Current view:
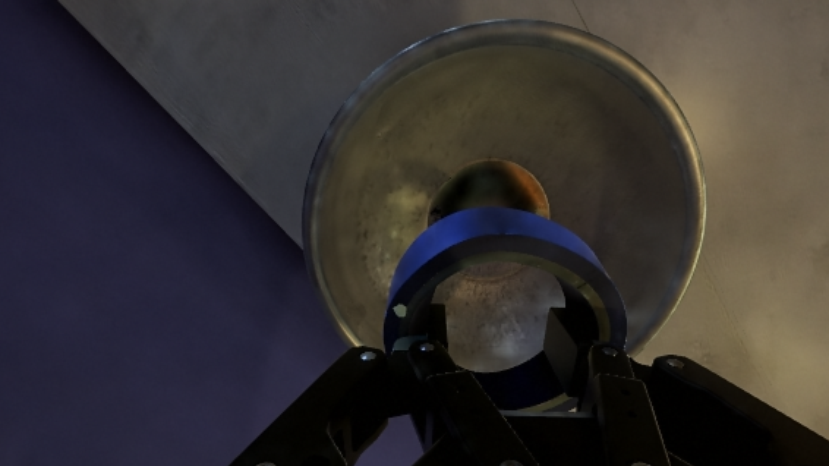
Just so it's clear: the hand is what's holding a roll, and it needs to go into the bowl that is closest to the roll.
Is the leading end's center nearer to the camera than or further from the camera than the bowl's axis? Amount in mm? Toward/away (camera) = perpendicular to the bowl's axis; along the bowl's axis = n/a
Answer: 10.0 mm further
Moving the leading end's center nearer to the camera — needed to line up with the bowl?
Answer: Yes
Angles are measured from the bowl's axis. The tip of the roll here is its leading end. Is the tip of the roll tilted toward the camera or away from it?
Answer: toward
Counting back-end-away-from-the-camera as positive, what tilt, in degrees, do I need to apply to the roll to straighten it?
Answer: -5.0 degrees
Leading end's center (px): (495, 312)
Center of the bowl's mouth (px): (493, 263)
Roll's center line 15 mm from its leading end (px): (497, 332)
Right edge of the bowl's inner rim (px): (691, 232)
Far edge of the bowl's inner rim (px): (512, 403)
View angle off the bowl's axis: 21.5°
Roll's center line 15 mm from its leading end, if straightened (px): (497, 329)
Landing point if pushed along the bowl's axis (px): (491, 281)
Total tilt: 5.0°
